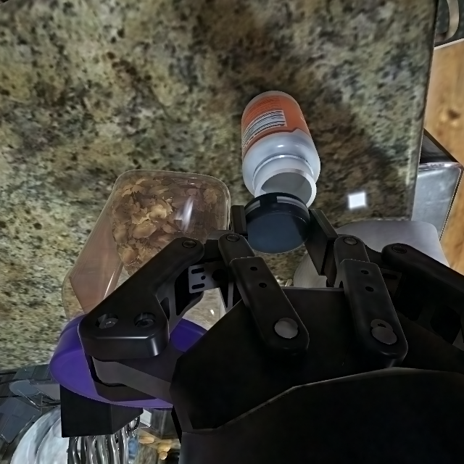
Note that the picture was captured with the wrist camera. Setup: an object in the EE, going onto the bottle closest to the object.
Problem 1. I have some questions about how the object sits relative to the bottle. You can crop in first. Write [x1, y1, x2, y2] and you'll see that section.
[190, 130, 340, 280]
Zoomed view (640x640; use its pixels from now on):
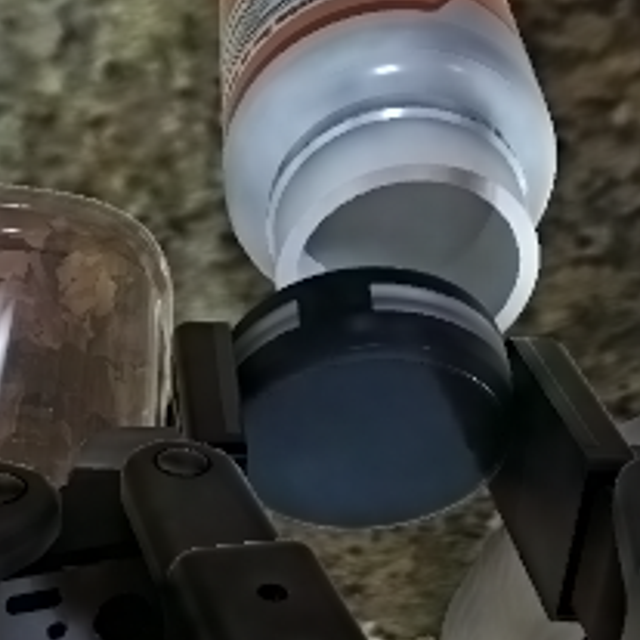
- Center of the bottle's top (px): (406, 276)
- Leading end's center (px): (358, 369)
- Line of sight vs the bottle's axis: 38°
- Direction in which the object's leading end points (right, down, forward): [0.00, -0.77, 0.64]
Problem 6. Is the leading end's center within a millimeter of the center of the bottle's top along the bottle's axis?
No
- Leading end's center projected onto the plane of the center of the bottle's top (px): (351, 314)
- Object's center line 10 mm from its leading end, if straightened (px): (365, 419)
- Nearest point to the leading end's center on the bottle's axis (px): (416, 330)
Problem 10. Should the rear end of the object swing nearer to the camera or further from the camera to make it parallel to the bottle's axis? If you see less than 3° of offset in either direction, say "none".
Nearer
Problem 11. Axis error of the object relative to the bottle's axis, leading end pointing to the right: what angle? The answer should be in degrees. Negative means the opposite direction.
1
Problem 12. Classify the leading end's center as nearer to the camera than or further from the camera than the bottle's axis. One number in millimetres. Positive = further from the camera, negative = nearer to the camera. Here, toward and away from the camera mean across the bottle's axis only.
5.1
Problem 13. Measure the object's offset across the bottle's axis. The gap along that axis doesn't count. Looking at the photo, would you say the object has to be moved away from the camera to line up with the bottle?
No
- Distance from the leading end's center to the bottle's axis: 9.8 mm
